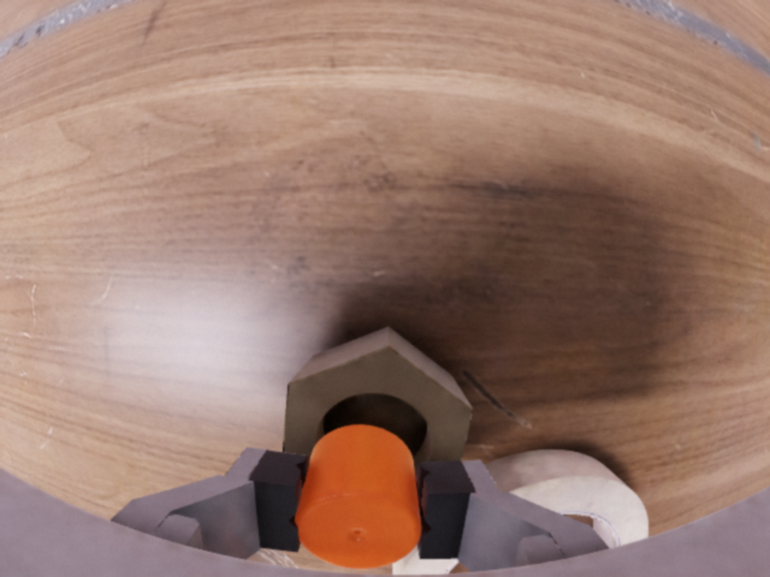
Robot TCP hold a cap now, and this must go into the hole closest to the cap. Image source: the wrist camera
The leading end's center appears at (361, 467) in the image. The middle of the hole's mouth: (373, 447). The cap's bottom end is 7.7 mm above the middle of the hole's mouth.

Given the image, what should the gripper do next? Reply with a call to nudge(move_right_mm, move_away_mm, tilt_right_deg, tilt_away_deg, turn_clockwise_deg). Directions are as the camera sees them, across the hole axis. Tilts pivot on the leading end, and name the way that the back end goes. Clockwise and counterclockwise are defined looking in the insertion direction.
nudge(2.5, -2.2, -2, -8, 0)

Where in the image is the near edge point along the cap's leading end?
(366, 424)

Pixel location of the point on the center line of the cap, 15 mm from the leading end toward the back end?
(359, 506)

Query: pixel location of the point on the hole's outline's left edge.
(315, 440)

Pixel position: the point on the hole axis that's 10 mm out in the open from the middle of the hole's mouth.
(372, 465)

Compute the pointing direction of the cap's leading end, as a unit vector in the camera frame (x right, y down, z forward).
[-0.01, -0.19, 0.98]

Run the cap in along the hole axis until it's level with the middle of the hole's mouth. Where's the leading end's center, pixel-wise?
(363, 453)
